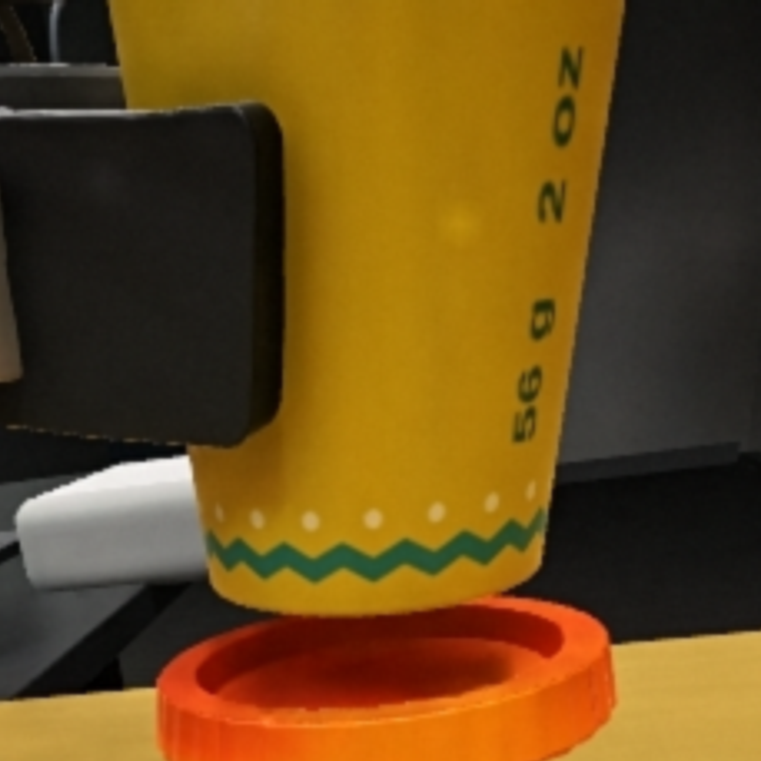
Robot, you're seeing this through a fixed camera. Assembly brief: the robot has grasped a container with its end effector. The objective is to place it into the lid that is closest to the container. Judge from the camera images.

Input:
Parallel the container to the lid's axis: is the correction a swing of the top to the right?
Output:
no
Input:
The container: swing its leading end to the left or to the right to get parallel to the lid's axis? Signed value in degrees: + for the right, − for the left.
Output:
3
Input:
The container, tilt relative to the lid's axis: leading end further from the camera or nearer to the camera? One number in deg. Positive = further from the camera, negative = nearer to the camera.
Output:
3
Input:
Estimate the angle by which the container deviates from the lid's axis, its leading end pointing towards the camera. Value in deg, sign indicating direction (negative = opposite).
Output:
-3
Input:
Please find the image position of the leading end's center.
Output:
(372, 569)
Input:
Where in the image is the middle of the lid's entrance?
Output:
(374, 649)
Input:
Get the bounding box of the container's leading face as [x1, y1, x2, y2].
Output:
[211, 531, 540, 618]
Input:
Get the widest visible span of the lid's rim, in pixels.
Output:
367
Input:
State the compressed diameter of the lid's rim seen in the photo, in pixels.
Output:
97
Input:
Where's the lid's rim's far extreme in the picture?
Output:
(372, 607)
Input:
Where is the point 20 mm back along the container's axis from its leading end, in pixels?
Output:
(369, 352)
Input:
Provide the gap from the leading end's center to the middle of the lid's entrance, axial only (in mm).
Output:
8
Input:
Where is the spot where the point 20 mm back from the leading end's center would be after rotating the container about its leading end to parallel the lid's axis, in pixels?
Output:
(358, 353)
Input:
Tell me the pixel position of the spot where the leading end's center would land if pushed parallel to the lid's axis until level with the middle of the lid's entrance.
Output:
(377, 643)
